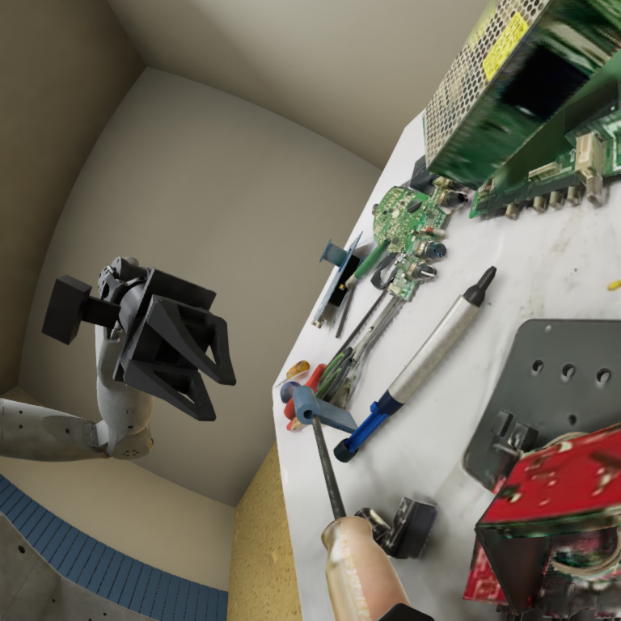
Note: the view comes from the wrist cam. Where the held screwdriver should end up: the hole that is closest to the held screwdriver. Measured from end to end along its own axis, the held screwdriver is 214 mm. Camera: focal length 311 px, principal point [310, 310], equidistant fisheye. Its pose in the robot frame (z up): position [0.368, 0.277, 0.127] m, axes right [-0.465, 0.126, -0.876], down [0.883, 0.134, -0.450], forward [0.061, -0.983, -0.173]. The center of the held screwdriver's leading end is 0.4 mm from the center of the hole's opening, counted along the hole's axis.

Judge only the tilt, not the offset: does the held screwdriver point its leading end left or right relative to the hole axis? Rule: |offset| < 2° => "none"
none
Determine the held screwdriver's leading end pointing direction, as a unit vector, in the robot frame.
[0.01, -1.00, -0.02]
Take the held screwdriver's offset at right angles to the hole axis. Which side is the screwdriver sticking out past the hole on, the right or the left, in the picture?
right
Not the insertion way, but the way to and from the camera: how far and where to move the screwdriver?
1.9 mm closer to the camera
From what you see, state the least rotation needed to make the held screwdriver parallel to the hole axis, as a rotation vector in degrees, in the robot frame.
[-1, 0, 0]
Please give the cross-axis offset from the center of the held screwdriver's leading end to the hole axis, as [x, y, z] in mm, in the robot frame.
[1.3, 0.0, 4.3]
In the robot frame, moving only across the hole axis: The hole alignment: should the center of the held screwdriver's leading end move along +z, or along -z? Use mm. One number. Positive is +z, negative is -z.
4.3
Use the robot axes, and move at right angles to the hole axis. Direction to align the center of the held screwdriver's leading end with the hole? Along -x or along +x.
+x
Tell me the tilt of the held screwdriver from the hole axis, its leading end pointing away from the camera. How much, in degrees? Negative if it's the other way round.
1
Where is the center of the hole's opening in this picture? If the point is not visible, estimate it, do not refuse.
[308, 414]
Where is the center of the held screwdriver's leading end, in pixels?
[314, 415]
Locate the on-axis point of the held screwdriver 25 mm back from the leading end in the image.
[318, 430]
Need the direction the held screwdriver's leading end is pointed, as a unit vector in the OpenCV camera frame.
[-0.11, -0.12, 0.99]
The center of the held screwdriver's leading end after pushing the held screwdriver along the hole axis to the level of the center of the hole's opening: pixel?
[314, 415]
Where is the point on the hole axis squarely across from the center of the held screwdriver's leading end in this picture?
[308, 414]
